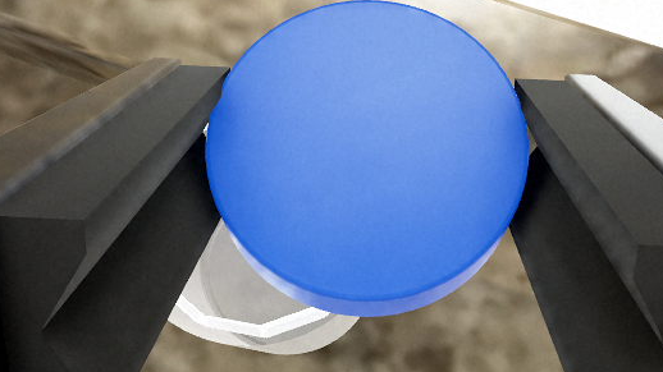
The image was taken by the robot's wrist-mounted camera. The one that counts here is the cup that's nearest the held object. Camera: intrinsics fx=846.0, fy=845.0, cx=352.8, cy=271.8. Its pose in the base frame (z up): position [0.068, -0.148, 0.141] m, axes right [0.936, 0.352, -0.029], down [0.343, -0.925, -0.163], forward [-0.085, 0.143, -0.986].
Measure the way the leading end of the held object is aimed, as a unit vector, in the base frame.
[0.01, -0.09, -1.00]
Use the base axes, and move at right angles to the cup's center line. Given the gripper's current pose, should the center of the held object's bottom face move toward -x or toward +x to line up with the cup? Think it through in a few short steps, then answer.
Move to the right ≈ -18.6 mm, along [0.79, 0.62, 0.00]
Move away from the viewer ≈ 1.2 mm, along [-0.62, 0.79, 0.00]
x: -18.6 × 0.79 + 1.2 × -0.62 = -15.4 mm
So: -x
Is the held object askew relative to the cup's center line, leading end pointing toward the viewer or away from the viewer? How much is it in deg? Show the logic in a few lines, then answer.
Leading end at (366, 168)
10 mm back along its center line: (366, 142)
If it were straight, that would be at (365, 148)
The difference has a component of 5.1 px away from the viewer
At about 6.89 px/mm, that's 5.1 / 6.89 = 0.7 mm
Its rear end leans asin(0.7 / 10) = 4° that way, so its leading end points toward the viewer
So: 4 degrees toward
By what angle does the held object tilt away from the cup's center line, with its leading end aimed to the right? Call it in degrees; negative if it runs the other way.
-3
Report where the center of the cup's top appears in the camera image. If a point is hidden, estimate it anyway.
(253, 209)
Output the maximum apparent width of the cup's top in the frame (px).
247
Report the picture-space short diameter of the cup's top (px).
235
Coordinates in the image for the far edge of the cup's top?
(219, 97)
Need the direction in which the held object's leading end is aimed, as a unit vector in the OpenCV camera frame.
[0.01, 0.25, 0.97]
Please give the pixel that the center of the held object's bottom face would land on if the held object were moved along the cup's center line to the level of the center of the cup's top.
(367, 181)
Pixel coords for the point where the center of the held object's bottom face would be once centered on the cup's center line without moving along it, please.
(246, 198)
